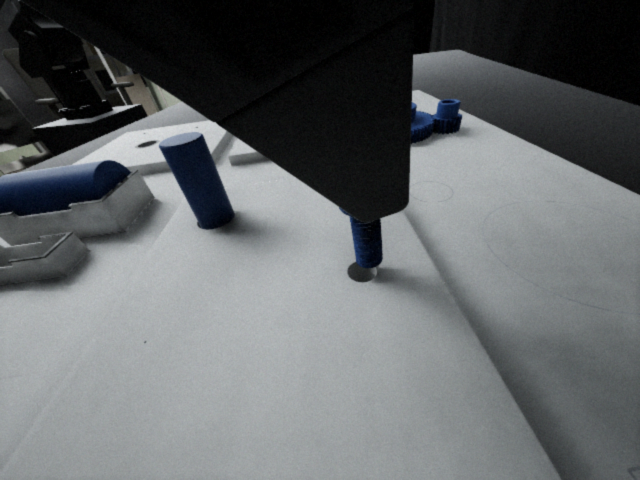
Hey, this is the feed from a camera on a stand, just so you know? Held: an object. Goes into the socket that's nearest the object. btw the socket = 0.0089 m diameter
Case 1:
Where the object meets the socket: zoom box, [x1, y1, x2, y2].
[330, 200, 430, 300]
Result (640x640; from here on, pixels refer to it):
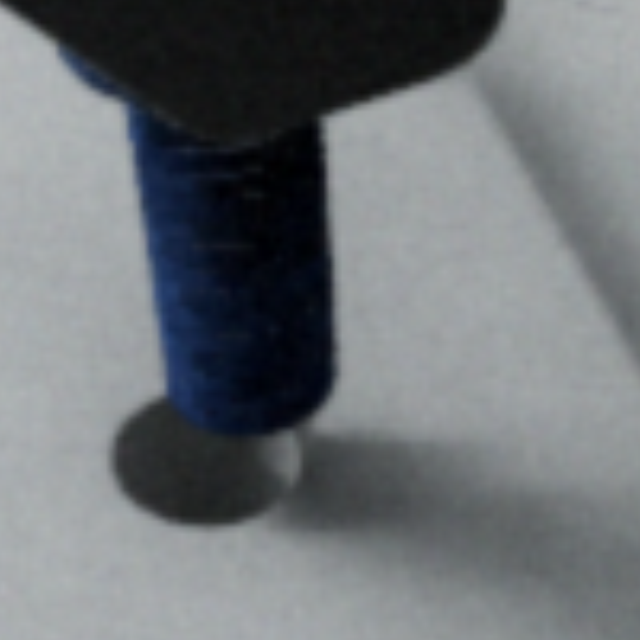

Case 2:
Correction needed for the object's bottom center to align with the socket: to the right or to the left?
Left

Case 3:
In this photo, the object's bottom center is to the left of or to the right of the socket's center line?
Right

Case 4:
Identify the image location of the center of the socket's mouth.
(204, 455)

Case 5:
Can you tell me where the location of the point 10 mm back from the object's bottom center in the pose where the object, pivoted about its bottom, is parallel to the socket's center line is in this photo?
(253, 219)

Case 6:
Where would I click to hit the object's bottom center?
(251, 379)

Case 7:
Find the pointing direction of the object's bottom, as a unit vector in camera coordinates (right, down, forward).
[0.19, 0.76, 0.62]

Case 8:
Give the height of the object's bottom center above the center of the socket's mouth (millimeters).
4.4

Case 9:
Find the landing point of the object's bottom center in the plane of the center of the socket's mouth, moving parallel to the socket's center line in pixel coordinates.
(250, 441)

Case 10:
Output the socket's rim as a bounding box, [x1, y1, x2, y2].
[113, 390, 296, 524]

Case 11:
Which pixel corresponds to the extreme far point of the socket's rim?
(205, 390)

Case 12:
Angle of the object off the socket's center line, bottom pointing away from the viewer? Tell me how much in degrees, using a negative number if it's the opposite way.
0

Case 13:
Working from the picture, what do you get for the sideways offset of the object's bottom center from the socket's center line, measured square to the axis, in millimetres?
2.5

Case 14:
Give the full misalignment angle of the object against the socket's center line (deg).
4
